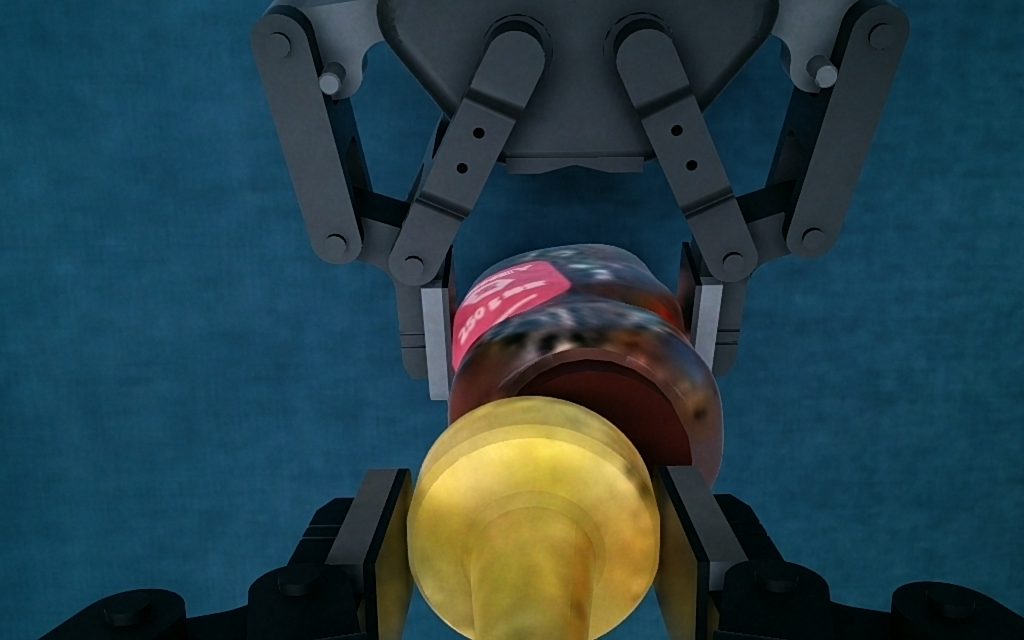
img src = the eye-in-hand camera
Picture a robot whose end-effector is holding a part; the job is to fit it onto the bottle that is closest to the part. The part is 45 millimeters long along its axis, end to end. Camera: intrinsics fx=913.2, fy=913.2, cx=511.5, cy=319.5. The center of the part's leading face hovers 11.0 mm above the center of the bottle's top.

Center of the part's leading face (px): (532, 505)
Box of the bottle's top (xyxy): [496, 372, 691, 556]
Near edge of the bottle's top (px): (580, 372)
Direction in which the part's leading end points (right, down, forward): [0.02, -0.26, 0.96]
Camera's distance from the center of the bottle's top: 17.3 cm
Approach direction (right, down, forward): [0.00, -0.20, 0.98]
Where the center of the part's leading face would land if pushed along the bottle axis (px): (531, 482)
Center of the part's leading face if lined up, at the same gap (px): (599, 489)
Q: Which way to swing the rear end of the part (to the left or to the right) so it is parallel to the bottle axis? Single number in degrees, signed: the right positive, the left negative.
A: 2
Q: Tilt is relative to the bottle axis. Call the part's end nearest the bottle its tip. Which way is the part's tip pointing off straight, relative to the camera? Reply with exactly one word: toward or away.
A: toward
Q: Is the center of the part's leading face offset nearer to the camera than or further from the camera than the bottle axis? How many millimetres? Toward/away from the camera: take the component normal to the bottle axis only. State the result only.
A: 1.3 mm further
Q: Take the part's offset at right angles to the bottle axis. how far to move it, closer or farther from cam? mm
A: closer, 1.3 mm
